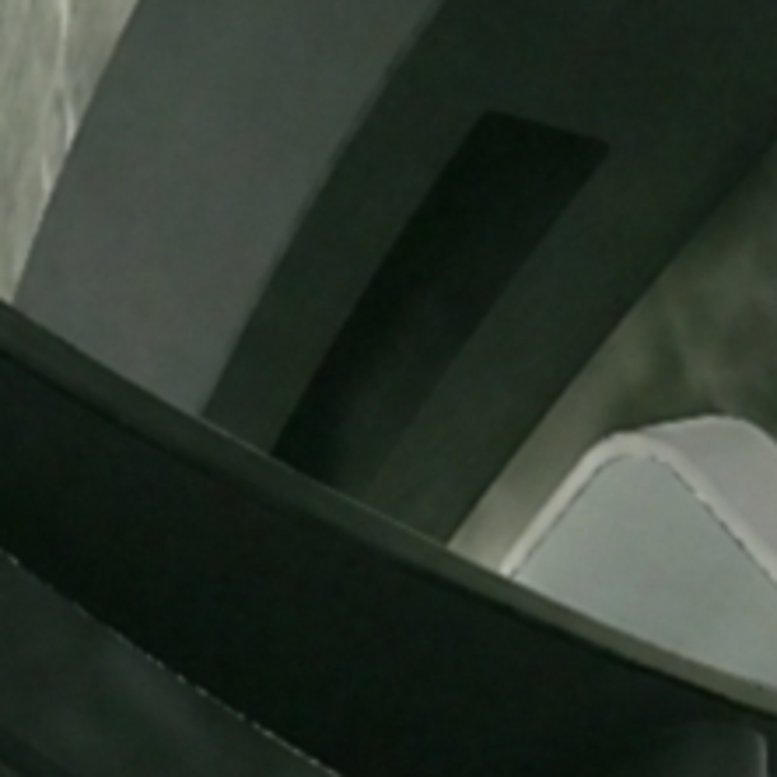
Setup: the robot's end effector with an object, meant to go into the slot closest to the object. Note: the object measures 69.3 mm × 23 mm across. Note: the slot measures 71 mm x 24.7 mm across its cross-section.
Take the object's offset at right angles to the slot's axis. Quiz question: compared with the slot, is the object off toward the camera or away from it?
Away from it
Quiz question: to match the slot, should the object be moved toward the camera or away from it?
Toward it
